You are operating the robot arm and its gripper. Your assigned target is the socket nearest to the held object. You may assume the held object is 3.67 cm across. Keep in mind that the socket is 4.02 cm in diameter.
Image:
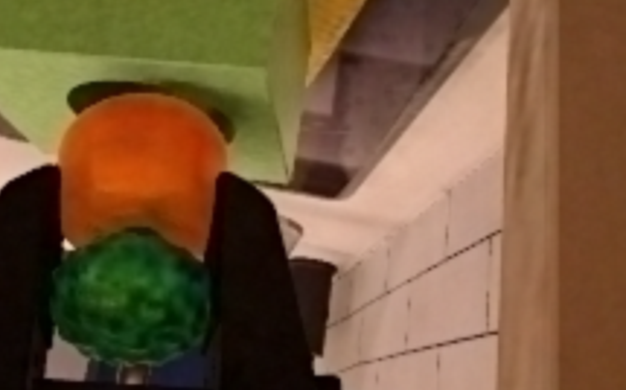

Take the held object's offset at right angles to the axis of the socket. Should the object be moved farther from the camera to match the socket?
Yes

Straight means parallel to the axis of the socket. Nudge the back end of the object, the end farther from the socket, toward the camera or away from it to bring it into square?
Away from it

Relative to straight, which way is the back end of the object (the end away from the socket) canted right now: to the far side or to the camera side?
Camera side

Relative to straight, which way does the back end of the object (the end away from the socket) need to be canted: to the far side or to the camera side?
Far side

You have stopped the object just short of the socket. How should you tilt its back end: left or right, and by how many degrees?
Left, 7.3°
